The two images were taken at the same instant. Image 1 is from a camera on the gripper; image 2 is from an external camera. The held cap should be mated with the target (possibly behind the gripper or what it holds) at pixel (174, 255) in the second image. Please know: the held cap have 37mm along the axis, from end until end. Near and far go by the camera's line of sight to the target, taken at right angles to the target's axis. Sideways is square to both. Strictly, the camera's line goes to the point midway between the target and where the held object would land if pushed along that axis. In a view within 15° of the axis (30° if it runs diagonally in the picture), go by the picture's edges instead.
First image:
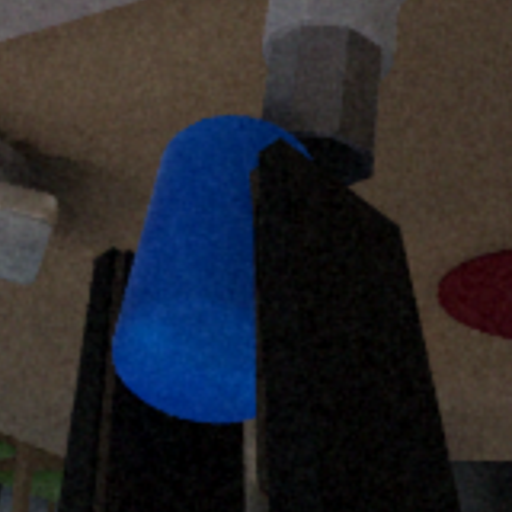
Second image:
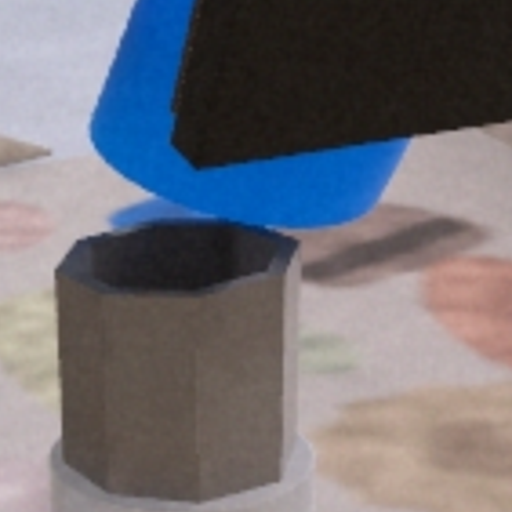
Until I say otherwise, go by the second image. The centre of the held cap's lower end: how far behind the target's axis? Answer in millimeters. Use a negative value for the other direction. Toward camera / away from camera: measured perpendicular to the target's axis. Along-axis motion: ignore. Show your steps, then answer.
The second image: leading end at (229, 158), target at (174, 255)
The first image: leading end at (238, 177), target at (315, 161)
Let g be the gap along the axis, d the offset away from the second image's camera, and s the offset to the right in the second image
s ≈ 4.2 mm
In the second image it looks 8.3 mm out along the axis: 0.93 g + 0.37 d - 0.01 s = 8.3
In the first image it looks -11.3 mm across the axis (right is positive): -0.96 d - 0.29 s = -11.3
Solving: g = 4.8 mm, d = 10.5 mm
Answer: +10.5

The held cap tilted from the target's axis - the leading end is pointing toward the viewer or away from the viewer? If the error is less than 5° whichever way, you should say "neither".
away

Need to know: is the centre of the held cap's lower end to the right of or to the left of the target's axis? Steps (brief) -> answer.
Leading end at (229, 158), target at (174, 255)
Gap along the axis ≈ 4.8 mm
Pushed straight on, it lands at (229, 209)
Its miss has a component of 54.4 px to the right
Scale that way ≈ 12.98 px/mm
Offset = 54.4 / 12.98 = 4.2 mm
Answer: right

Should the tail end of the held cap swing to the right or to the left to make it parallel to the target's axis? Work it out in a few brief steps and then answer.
Leading end at (229, 158)
10 mm back along its center line: (276, 54)
If it were straight, that would be at (229, 47)
The difference has a component of 46.8 px to the right
At about 13.64 px/mm, that's 46.8 / 13.64 = 3.4 mm
Its tail end leans asin(3.4 / 10) = 20° that way, so its leading end points to the left
Answer: left
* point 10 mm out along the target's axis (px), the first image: (308, 219)
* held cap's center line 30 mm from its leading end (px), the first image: (212, 326)
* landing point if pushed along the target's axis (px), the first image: (242, 150)

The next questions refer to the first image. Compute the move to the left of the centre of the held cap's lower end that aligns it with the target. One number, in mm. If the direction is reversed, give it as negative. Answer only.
-11.3
